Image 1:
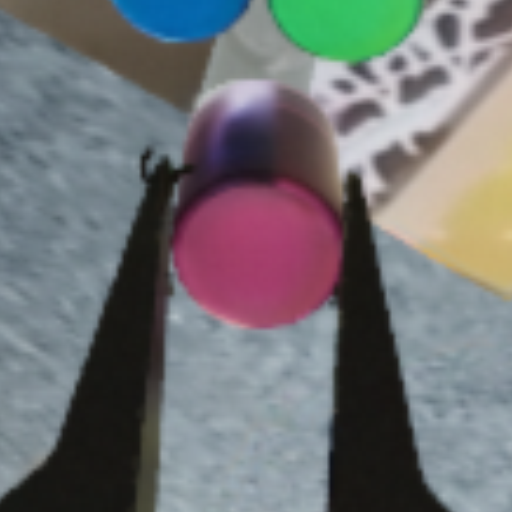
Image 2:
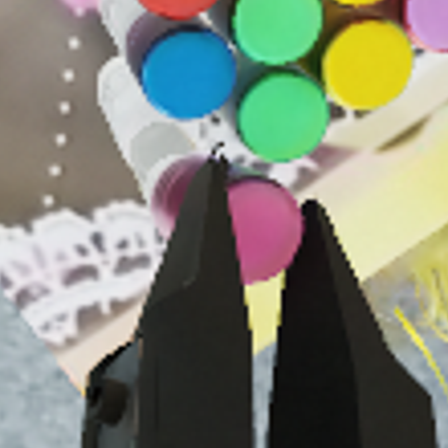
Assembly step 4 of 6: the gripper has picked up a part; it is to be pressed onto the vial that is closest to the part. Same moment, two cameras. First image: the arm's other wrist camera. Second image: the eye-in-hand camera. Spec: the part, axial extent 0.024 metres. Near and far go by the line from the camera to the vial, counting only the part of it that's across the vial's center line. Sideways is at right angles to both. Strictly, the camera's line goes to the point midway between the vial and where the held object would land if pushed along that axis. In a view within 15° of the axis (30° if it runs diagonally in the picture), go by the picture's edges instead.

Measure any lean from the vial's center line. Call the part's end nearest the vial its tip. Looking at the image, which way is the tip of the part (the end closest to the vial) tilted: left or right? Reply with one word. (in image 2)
left
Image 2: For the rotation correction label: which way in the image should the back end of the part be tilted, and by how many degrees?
Left, 13°
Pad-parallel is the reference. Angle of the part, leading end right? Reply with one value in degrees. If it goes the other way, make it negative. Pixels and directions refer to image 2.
-2
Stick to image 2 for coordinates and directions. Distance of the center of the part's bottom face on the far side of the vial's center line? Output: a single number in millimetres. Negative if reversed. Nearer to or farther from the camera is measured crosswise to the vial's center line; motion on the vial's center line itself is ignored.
1
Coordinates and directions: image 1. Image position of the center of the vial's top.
(247, 125)
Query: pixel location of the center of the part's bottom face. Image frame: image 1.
(260, 150)
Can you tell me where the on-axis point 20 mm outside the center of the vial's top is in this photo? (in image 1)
(220, 237)
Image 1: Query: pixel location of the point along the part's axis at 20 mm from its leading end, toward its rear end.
(258, 238)
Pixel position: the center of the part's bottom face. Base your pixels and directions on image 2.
(197, 200)
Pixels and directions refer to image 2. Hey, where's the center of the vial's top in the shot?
(179, 188)
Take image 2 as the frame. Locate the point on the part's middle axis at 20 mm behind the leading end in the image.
(245, 226)
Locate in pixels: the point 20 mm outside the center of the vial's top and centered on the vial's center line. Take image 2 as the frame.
(201, 229)
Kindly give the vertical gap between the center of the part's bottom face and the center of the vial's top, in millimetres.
5 mm
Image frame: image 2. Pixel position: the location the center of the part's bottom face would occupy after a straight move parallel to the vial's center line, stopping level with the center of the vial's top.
(191, 190)
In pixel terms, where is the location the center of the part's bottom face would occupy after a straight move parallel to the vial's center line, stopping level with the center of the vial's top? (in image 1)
(266, 123)
